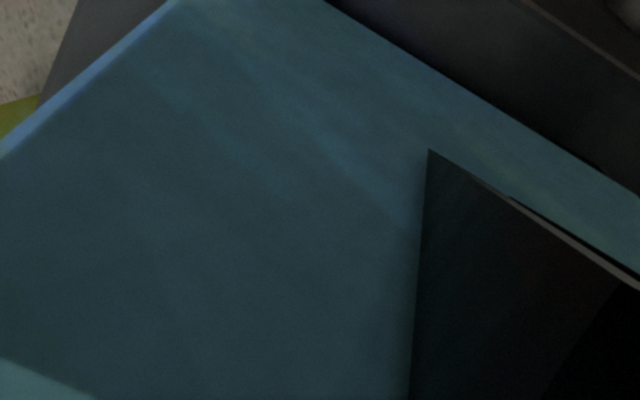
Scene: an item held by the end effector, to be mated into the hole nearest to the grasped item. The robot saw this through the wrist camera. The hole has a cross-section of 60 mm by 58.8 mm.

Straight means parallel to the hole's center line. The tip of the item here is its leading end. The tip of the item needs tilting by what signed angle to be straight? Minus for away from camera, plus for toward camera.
+2°
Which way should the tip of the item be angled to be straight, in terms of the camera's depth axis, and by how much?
Toward the camera, 2°
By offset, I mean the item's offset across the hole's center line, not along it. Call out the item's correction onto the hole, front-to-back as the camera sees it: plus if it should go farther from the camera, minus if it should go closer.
+4 mm
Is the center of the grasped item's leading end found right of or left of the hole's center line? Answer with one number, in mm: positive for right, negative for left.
1
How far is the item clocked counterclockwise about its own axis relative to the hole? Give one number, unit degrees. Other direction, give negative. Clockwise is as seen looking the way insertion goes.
1
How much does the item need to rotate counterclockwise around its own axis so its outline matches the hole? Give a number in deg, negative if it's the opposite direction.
-1
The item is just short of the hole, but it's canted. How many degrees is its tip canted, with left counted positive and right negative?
-6°
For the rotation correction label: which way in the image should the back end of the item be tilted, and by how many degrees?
Right, 6°
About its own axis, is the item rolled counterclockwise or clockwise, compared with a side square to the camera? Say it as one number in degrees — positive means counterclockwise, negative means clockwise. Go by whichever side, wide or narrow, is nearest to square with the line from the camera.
-27
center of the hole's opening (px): (324, 239)
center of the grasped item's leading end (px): (328, 247)
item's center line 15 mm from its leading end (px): (322, 323)
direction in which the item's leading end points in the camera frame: [0.06, -0.50, 0.86]
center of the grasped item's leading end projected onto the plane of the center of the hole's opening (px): (325, 214)
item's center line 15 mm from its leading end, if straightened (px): (336, 327)
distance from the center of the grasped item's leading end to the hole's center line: 4 mm
